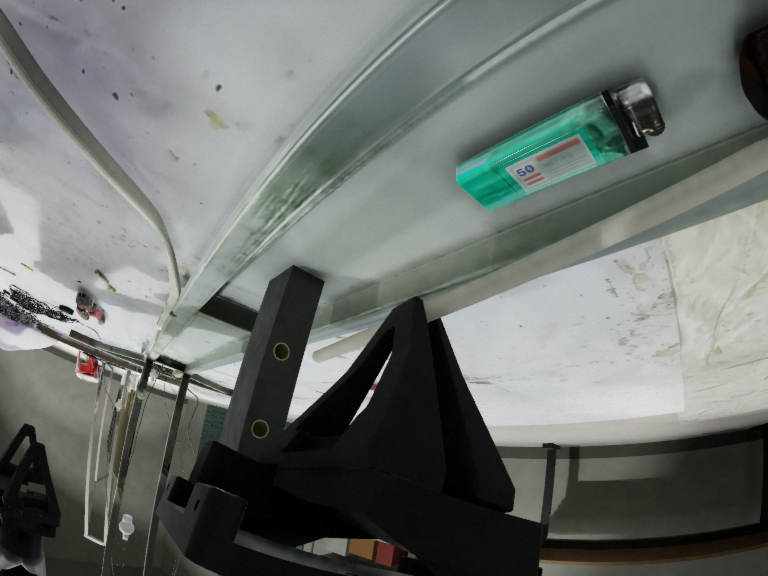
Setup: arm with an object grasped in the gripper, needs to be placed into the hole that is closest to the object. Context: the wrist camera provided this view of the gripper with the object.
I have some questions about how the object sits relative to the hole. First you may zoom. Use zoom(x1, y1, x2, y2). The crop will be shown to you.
zoom(240, 310, 340, 410)
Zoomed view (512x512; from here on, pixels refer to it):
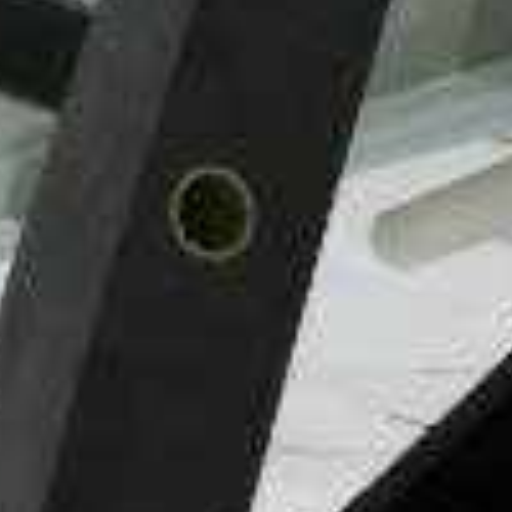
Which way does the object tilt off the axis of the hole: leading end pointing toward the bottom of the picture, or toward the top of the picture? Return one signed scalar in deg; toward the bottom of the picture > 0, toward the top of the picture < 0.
6
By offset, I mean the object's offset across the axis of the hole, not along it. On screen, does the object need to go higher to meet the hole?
Yes
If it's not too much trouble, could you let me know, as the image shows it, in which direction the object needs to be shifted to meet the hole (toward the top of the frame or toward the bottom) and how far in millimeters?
Toward the top of the frame, 7.4 mm
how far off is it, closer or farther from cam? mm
farther, 7.4 mm
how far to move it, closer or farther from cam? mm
closer, 7.4 mm
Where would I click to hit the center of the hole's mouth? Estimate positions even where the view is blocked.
[213, 212]
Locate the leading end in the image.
[396, 240]
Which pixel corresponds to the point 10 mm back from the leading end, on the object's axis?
[438, 223]
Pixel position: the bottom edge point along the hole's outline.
[221, 251]
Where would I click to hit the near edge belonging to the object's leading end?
[368, 246]
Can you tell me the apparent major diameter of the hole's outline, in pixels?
80 px
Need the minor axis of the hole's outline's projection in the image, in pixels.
70 px
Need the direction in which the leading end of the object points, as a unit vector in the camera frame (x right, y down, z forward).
[-0.60, 0.33, 0.73]
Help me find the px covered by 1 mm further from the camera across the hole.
7.3
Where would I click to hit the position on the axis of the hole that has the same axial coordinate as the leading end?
[324, 186]
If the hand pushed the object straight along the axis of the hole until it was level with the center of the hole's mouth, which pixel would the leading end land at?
[278, 261]
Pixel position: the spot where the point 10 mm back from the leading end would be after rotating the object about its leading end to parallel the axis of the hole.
[443, 232]
